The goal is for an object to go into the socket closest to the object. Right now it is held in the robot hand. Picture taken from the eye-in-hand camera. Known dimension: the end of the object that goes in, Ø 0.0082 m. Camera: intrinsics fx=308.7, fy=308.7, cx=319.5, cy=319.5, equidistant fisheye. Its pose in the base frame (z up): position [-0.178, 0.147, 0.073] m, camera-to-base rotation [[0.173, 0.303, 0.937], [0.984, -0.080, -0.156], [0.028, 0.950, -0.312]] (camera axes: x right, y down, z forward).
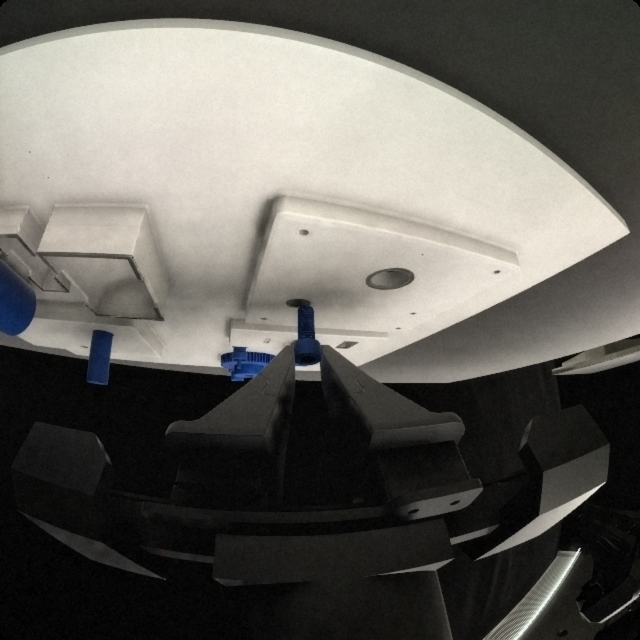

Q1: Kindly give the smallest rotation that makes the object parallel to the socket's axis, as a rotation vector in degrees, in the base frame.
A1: [5, 16, 0]
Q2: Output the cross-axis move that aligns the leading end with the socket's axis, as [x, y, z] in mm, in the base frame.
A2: [-0.9, -3.6, 0.0]
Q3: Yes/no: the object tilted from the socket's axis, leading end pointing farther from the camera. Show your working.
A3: If it were straight, the object would be seen about 70° from end-on
It's seen about 53° from end-on
Its back end leans 70 - 53 = 17° closer to the camera, so its leading end points farther from the camera
Final answer: Yes
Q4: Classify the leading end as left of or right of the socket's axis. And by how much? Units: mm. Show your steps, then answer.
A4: Leading end at [305, 309], socket at [298, 303]
Gap along the axis ≈ 3.5 mm
Pushed straight in, it lands at [305, 303]
Its miss has a component of 7.3 px right
Scale that way ≈ 1.97 px/mm
Offset = 7.3 / 1.97 = 3.7 mm
Final answer: Right, 3.7 mm
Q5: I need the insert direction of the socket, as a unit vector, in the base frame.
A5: [0.00, 0.00, -1.00]
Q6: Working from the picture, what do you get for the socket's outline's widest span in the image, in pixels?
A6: 17 px
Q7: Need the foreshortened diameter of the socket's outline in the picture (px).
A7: 6 px
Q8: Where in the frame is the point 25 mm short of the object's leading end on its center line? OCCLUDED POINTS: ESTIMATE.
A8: [307, 353]
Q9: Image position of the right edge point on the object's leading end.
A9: [313, 309]
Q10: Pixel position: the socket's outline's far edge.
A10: [298, 306]
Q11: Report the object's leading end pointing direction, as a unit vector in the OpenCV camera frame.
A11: [-0.06, -0.82, 0.57]
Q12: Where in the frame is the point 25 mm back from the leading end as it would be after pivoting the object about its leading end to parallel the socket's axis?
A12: [306, 358]
